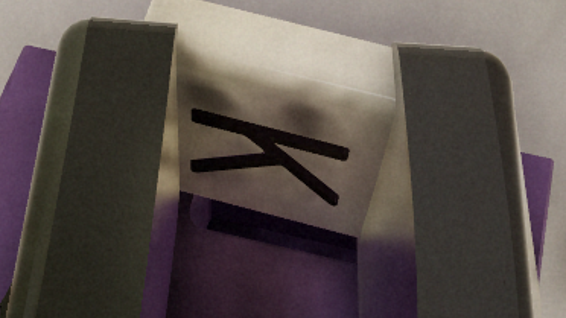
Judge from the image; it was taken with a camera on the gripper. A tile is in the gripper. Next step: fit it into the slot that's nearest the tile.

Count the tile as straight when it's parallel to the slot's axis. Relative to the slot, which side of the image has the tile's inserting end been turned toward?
Left
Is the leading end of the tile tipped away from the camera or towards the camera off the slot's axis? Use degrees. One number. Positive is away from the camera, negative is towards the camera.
3
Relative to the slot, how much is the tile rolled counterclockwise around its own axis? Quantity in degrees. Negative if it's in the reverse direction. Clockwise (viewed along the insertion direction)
-1
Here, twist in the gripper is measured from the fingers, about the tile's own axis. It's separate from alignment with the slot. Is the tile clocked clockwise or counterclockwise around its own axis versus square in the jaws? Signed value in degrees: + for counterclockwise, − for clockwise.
-13
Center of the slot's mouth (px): (332, 214)
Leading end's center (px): (265, 190)
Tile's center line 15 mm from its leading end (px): (278, 84)
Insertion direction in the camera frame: [-0.02, 0.60, 0.80]
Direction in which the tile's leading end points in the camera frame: [-0.04, 0.54, 0.84]
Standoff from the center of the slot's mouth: 2.5 mm
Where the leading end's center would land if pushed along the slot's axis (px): (264, 207)
